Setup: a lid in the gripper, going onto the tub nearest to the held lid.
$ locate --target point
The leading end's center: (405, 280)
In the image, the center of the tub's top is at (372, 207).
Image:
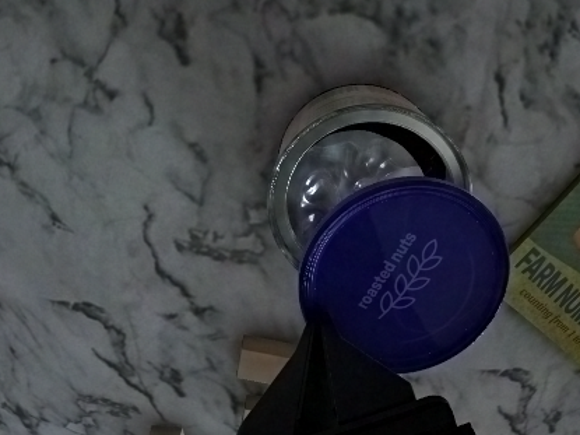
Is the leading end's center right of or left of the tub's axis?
right
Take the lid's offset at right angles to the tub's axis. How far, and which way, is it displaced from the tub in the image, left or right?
4.3 mm right
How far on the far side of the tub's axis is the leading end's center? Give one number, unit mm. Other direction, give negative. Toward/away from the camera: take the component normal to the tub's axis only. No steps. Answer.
29.0
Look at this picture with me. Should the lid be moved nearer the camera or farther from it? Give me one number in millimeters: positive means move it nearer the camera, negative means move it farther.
+29.0 mm
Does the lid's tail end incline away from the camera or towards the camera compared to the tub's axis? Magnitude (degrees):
towards, 2.4°
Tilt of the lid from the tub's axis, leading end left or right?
left
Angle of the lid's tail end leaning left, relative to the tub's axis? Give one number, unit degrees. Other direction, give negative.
-4.1
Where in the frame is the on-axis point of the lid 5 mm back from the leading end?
(408, 285)
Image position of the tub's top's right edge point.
(471, 177)
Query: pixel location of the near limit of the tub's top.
(339, 108)
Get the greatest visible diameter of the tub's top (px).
206 px
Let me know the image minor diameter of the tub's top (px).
189 px
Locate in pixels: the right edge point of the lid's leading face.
(503, 245)
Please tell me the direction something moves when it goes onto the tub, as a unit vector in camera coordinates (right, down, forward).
[-0.08, -0.47, 0.88]
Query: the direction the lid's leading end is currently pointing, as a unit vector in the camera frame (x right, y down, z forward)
[-0.13, -0.41, 0.90]
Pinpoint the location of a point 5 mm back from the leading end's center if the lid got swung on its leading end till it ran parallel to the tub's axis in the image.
(407, 286)
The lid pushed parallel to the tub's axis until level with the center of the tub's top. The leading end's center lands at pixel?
(400, 263)
